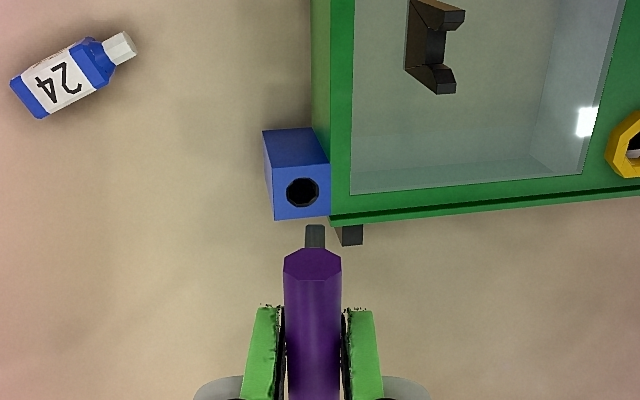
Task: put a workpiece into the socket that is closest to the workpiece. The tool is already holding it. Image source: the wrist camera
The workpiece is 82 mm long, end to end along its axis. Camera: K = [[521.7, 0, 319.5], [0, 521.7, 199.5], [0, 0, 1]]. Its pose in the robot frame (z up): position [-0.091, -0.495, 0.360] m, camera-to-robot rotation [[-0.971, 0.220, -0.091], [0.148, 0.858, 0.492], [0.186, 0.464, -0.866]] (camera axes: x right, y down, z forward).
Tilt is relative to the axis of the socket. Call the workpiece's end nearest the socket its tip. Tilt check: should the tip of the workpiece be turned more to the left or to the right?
left
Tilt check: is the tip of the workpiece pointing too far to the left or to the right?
right
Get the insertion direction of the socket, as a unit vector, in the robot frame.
[0.00, 0.00, -1.00]
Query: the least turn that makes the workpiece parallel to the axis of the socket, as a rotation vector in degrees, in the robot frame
[-3, -10, 0]
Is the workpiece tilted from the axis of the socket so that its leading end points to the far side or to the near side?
far side
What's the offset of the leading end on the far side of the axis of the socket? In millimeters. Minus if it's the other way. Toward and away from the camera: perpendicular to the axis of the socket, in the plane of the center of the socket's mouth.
0.1
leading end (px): (315, 230)
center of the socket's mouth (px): (302, 192)
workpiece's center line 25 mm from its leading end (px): (314, 264)
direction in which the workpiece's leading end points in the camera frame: [0.00, -0.46, 0.89]
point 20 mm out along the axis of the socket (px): (309, 213)
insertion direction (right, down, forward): [-0.19, -0.46, 0.87]
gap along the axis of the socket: 34.4 mm
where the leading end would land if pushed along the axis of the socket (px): (302, 192)
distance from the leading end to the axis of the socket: 0.3 mm
